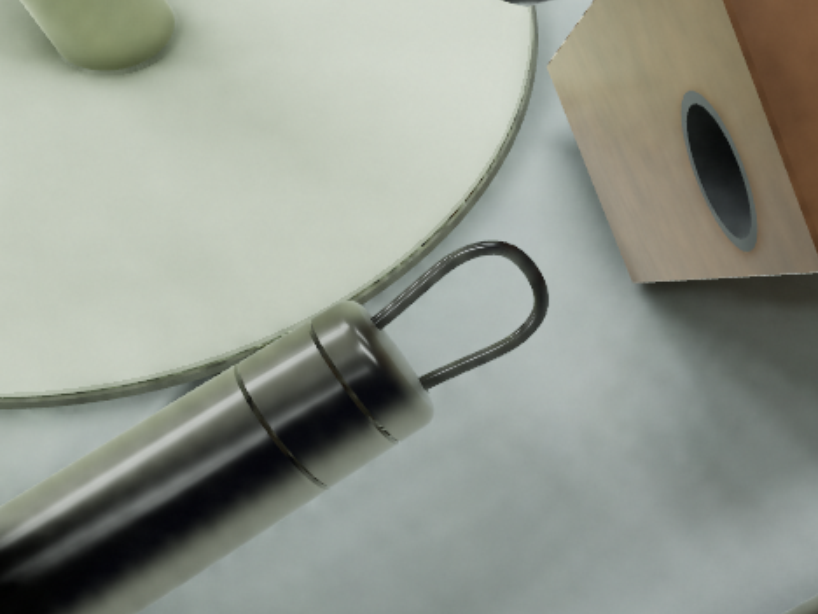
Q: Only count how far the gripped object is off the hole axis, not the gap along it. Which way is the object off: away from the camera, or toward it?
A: toward

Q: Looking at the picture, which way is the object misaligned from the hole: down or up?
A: Down

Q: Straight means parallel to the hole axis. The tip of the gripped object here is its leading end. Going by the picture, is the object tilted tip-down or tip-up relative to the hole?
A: tip-up

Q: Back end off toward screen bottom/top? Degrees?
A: Toward screen bottom, 11.8°

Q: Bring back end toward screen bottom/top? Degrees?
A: Toward screen top, 11.8°

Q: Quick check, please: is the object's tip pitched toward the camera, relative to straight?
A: Yes

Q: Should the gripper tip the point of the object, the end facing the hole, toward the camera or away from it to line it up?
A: Away from it
